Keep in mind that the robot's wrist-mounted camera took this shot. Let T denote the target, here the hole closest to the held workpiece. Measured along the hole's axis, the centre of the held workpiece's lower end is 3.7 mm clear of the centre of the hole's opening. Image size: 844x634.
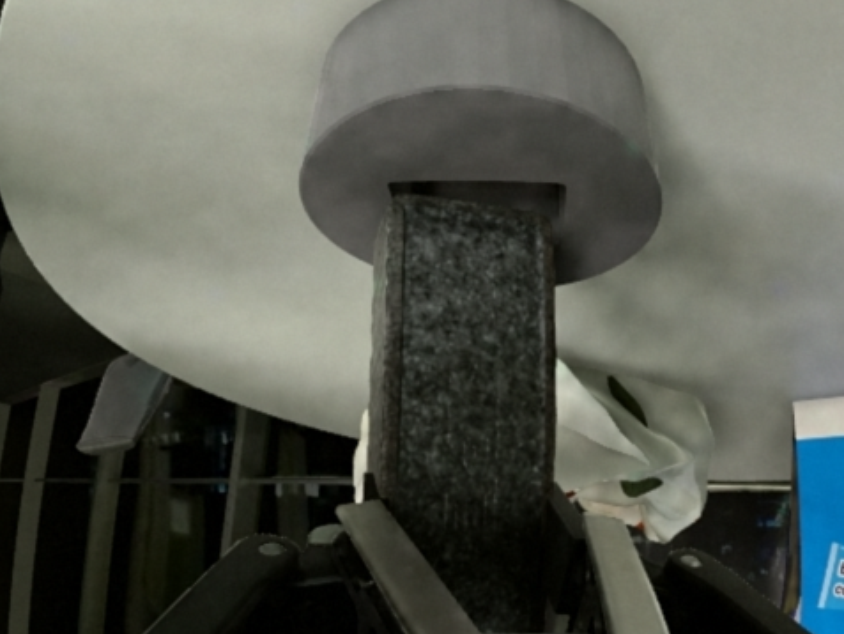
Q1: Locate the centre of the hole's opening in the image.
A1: (479, 213)
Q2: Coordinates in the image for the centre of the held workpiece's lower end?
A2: (459, 221)
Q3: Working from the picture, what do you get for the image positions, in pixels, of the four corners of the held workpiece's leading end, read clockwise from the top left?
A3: (394, 190), (548, 211), (511, 248), (378, 233)
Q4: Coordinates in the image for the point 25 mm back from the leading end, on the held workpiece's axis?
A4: (459, 297)
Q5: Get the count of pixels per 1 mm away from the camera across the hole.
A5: 1.7
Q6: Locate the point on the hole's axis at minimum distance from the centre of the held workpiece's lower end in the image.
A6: (479, 223)
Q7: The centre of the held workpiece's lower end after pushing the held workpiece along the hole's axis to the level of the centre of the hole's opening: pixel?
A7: (459, 211)
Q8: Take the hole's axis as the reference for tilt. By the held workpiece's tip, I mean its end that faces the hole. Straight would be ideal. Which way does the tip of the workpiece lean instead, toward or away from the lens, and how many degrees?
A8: Toward the lens, 8°
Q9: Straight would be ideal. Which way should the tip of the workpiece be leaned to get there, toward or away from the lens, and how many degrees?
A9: Away from the lens, 8°
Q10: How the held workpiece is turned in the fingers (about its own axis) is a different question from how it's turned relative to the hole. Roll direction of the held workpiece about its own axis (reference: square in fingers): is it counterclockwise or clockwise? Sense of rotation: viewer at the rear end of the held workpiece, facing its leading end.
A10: clockwise
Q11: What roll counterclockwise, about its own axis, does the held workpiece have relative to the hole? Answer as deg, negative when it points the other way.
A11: -21
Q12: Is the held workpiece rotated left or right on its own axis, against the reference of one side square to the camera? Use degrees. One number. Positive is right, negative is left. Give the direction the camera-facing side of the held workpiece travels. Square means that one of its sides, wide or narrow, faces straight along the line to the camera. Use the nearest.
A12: 16
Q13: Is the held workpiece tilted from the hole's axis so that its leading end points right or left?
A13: left
